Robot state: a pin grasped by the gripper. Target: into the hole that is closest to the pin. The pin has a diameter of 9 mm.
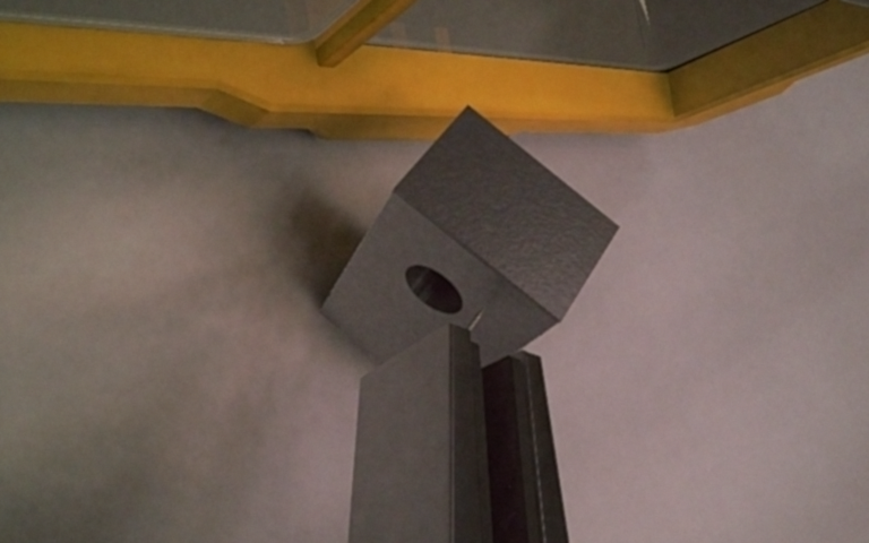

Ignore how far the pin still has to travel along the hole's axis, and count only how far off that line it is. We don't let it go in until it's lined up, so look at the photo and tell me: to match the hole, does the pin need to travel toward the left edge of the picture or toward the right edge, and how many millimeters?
Toward the left edge, 9.4 mm

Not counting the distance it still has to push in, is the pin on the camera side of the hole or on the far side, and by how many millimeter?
On the camera side, 6.8 mm.

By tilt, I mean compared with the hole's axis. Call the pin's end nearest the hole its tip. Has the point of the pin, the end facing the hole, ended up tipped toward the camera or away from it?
Toward the camera
